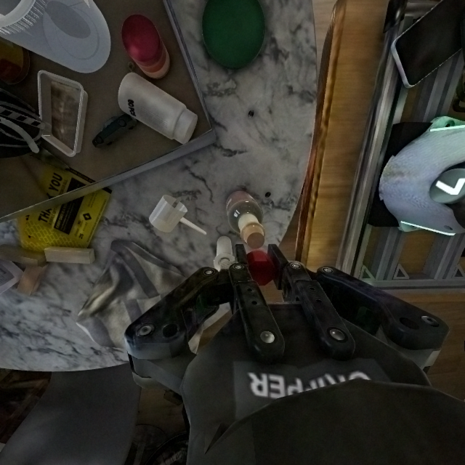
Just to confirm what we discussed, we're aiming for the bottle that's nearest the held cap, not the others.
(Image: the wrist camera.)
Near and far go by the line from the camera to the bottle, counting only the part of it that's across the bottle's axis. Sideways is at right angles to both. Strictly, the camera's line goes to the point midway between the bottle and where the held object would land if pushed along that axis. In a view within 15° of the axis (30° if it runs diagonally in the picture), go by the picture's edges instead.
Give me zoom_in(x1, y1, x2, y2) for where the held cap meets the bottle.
zoom_in(200, 210, 300, 310)
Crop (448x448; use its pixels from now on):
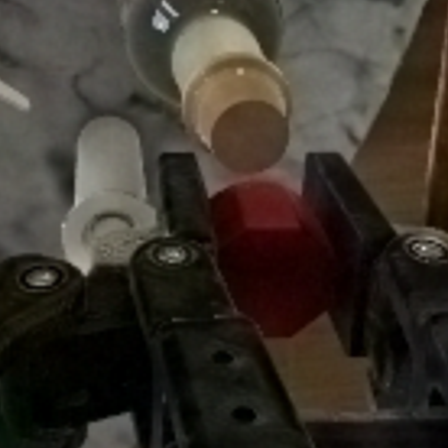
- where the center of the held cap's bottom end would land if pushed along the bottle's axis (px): (226, 161)
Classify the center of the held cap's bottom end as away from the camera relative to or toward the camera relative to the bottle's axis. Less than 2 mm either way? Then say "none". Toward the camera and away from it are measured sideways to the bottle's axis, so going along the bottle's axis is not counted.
away
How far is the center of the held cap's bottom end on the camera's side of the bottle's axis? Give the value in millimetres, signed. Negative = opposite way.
-3
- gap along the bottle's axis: 34 mm
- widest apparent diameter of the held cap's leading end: 128 px
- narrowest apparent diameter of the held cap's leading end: 107 px
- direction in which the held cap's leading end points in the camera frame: [-0.06, -0.42, 0.91]
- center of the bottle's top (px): (250, 137)
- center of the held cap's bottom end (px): (253, 236)
